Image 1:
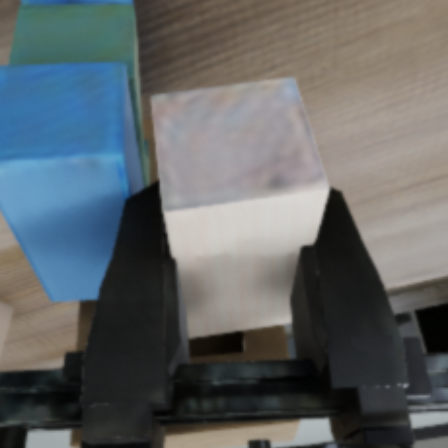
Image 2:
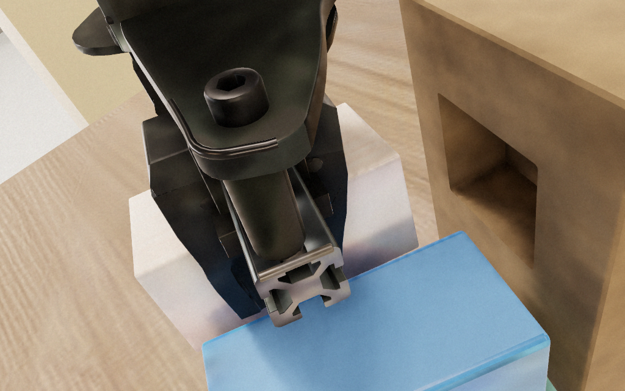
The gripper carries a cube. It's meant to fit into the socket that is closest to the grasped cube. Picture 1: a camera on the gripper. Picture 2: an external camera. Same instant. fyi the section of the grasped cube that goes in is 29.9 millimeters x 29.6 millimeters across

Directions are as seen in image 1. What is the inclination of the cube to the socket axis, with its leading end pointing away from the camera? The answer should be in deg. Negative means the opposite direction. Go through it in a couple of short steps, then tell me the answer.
If it were straight, the cube would be seen about 28° from end-on
It's seen about 27° from end-on
Its rear end leans 28 - 27 = 1° closer to the camera, so its leading end points farther from the camera
So: 1
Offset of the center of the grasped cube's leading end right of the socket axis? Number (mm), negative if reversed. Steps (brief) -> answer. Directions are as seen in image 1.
Leading end at [232, 283], socket at [187, 307]
Gap along the axis ≈ 19.1 mm
Pushed straight in, it lands at [234, 311]
Its miss has a component of 46.0 px right
Scale that way ≈ 3.13 px/mm
Offset = 46.0 / 3.13 = 14.7 mm
So: 14.7
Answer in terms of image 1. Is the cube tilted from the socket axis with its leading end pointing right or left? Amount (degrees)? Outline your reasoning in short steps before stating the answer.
Leading end at [232, 283]
50 mm back along its center line: [226, 173]
If it were straight, that would be at [225, 168]
The difference has a component of 0.5 px right
At about 4.91 px/mm, that's 0.5 / 4.91 = 0.1 mm
Its rear end leans asin(0.1 / 50) = 0° that way
So: 0°
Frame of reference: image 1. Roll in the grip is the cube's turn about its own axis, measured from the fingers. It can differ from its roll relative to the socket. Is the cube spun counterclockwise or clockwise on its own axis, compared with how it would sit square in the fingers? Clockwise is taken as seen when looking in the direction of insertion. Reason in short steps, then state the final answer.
Across its leading end, its midline runs from [181, 291] to [283, 276]
Square in the fingers, that would run from [181, 286] to [283, 280]
So it's rolled about 6° counterclockwise
So: Counterclockwise
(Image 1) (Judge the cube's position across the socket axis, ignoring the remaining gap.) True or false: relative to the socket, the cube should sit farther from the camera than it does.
True
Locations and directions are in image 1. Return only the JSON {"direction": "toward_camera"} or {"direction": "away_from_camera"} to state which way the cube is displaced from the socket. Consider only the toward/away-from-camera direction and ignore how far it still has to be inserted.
{"direction": "toward_camera"}
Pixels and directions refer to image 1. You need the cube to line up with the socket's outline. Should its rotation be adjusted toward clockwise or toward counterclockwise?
It should be adjusted toward clockwise.
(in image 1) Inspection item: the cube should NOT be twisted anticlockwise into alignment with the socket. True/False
True
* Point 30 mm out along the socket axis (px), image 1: [175, 260]
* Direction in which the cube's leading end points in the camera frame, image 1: [0.04, 0.51, 0.86]
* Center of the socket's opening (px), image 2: [484, 180]
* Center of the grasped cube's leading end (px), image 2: [382, 173]
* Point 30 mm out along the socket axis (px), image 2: [373, 238]
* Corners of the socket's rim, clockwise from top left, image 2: [437, 91], [538, 165], [533, 271], [450, 190]
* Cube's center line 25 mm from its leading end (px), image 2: [292, 216]
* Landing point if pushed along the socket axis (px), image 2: [447, 139]
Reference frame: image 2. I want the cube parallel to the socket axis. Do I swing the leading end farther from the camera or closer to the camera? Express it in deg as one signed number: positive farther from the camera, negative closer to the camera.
-1
